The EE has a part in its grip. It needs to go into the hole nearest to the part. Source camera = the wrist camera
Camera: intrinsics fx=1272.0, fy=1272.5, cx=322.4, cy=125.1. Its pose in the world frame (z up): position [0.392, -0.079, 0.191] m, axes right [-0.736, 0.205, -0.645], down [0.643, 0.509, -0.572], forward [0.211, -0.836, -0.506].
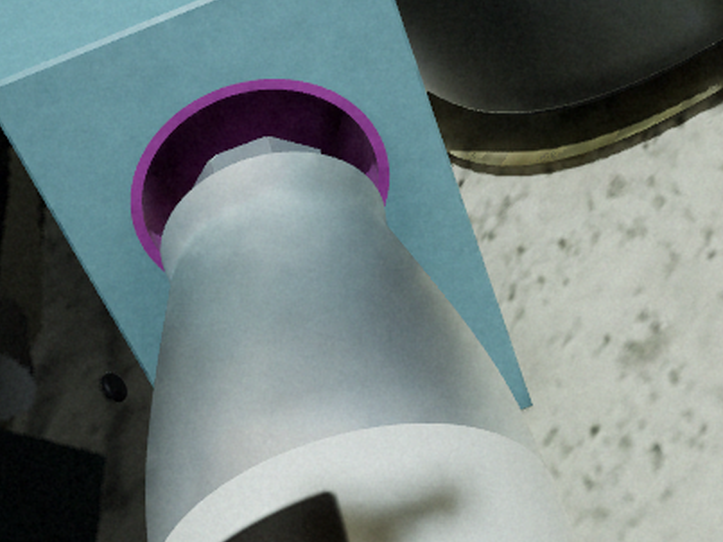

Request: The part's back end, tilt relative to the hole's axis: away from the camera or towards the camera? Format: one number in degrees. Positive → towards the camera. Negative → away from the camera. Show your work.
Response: Leading end at (261, 193)
50 mm back along its center line: (328, 443)
If it were straight, that would be at (323, 403)
The difference has a component of 43.8 px away from the camera
At about 5.33 px/mm, that's 43.8 / 5.33 = 8.2 mm
Its back end leans asin(8.2 / 50) = 9° that way, so its leading end points towards the camera
Answer: -9
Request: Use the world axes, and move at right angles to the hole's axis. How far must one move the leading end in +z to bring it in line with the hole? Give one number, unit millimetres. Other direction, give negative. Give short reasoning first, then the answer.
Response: Move right ≈ 0.1 mm, along [-0.87, 0.00, -0.49]
Move away from the camera ≈ 4.2 mm, along [0.49, 0.00, -0.87]
z: 0.1 × -0.49 + 4.2 × -0.87 = -3.7 mm
Answer: -3.7
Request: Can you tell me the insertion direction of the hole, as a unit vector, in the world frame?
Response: [0.00, -1.00, 0.00]
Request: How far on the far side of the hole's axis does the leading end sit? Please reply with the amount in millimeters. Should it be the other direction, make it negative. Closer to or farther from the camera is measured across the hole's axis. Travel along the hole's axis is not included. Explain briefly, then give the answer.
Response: Leading end at (261, 193), hole at (262, 194)
Gap along the axis ≈ 5.7 mm
Pushed straight in, it lands at (256, 174)
Its miss has a component of 20.4 px towards the camera
Scale that way ≈ 4.84 px/mm
Offset = 20.4 / 4.84 = 4.2 mm
Answer: -4.2
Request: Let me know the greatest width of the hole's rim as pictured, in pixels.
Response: 240 px
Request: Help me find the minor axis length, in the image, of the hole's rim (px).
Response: 196 px
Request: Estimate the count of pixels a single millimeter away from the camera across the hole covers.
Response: 4.8
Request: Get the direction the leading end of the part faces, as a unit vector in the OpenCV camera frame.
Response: [-0.22, -0.64, 0.74]
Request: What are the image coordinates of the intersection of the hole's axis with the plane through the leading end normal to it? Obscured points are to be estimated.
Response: (268, 213)
